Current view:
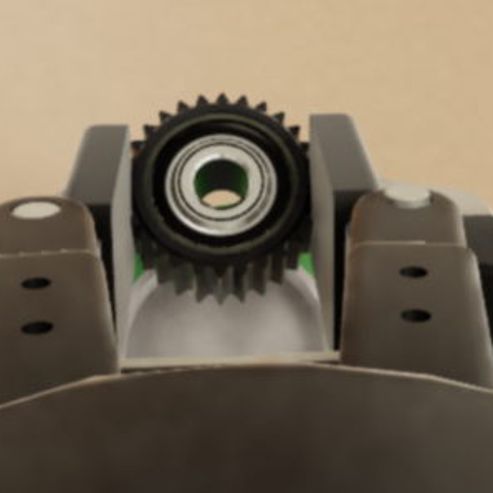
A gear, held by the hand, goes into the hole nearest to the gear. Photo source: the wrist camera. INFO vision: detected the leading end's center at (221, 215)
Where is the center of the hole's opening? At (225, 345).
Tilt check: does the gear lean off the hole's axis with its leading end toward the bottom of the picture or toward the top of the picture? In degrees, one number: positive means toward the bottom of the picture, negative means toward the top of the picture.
7
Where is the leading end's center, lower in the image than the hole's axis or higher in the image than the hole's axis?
Higher
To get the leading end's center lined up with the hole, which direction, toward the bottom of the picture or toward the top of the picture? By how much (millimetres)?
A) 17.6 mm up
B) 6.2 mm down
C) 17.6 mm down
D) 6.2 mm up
C
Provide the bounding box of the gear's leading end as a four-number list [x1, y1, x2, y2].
[125, 129, 317, 306]
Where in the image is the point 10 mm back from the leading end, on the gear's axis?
(221, 187)
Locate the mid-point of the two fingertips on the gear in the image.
(221, 189)
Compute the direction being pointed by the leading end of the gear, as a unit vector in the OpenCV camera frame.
[-0.06, 0.46, 0.89]
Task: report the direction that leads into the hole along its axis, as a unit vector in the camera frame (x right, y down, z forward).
[-0.08, 0.36, 0.93]
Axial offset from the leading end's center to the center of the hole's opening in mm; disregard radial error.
Hard to tell from nearly end-on: about 1 to 22 mm. A look from the side would settle it.
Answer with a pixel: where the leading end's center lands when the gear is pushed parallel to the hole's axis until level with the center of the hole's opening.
(221, 232)
